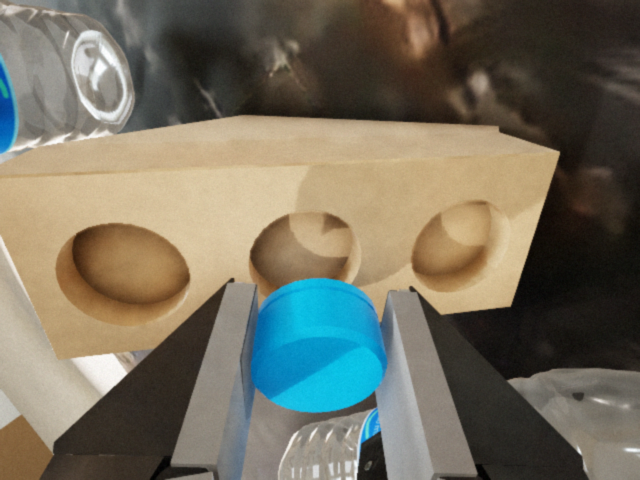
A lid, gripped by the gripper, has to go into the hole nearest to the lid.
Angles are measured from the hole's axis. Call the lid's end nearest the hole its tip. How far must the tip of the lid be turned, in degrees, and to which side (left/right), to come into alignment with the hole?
8.8 degrees, left
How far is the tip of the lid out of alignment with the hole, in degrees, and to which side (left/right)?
8.8 degrees, right
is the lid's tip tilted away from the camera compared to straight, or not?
no
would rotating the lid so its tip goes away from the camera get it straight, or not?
yes
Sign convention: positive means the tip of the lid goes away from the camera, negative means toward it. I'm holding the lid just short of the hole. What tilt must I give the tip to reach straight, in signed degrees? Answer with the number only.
5.7
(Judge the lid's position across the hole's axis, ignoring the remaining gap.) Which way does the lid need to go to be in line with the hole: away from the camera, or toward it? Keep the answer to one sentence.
It needs to go toward the camera.
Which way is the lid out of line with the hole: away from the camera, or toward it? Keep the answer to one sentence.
It is out of line away from the camera.
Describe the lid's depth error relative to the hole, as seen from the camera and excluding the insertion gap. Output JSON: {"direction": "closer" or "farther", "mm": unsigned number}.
{"direction": "farther", "mm": 8.9}
